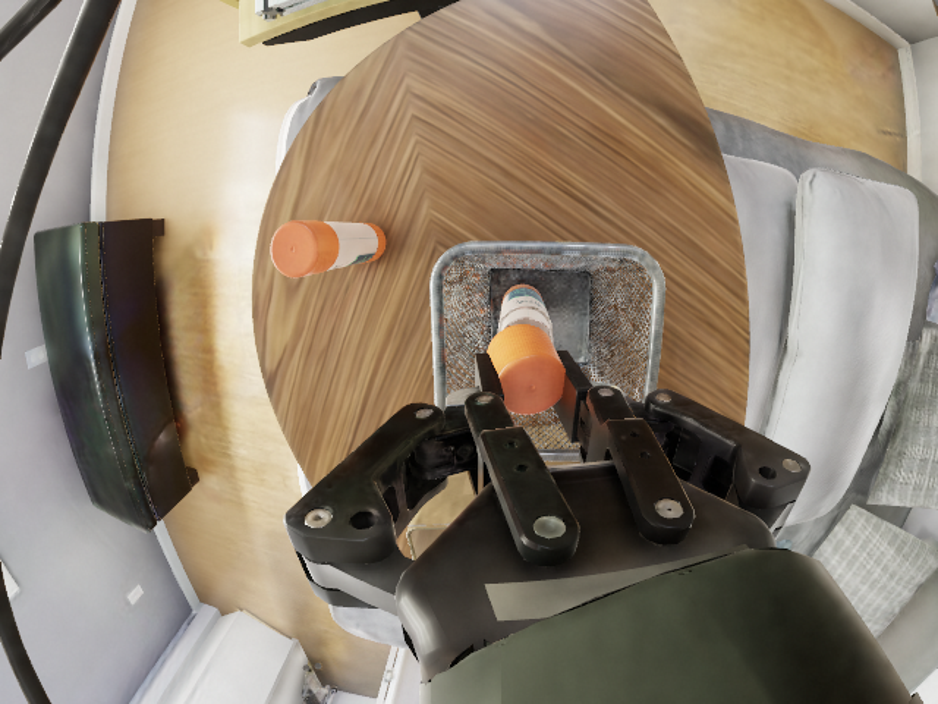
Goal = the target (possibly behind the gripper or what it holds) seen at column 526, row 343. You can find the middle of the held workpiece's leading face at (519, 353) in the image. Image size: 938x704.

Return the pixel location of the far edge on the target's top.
(528, 369)

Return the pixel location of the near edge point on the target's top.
(524, 316)

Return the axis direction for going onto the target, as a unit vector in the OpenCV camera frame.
[0.11, -0.28, 0.95]

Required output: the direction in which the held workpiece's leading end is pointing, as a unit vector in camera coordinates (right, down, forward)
[-0.08, -0.50, 0.86]

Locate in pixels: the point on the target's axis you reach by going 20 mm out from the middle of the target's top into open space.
(527, 357)

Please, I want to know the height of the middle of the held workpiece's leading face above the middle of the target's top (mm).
10.6 mm

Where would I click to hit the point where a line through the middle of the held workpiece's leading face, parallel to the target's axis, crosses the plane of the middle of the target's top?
(519, 346)

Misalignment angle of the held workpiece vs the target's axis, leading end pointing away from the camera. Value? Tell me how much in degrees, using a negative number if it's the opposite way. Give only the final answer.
-15

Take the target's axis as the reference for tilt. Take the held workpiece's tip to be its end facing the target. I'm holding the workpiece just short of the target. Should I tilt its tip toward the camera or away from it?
Away from the camera.

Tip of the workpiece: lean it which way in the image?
Right

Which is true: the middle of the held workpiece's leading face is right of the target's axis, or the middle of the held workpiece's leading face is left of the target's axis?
left

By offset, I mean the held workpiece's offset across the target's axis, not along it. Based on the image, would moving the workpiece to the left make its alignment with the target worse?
Yes

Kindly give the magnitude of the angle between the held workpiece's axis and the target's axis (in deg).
17 degrees
